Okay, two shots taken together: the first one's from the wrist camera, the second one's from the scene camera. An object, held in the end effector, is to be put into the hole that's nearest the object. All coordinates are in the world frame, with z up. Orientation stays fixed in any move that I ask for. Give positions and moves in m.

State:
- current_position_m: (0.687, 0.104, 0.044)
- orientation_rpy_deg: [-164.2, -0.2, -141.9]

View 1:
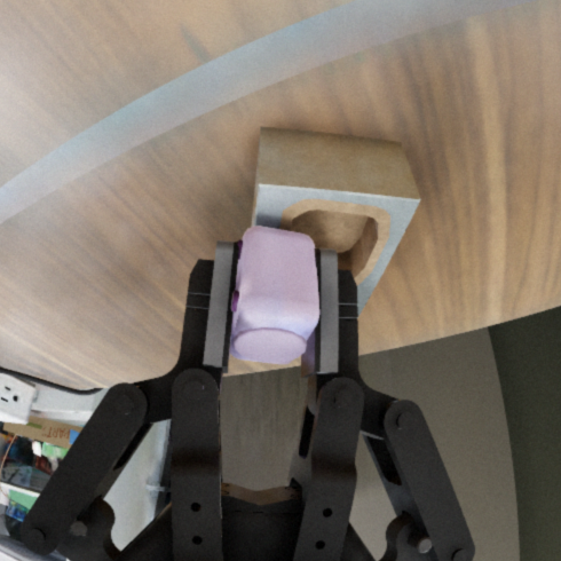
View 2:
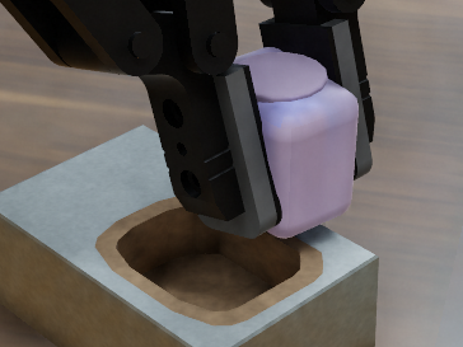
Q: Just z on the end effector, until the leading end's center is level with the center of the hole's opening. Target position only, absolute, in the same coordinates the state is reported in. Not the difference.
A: (0.687, 0.104, 0.039)
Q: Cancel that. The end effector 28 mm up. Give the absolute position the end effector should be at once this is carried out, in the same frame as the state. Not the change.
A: (0.687, 0.104, 0.072)
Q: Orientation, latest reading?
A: [-164.2, -0.2, -141.9]
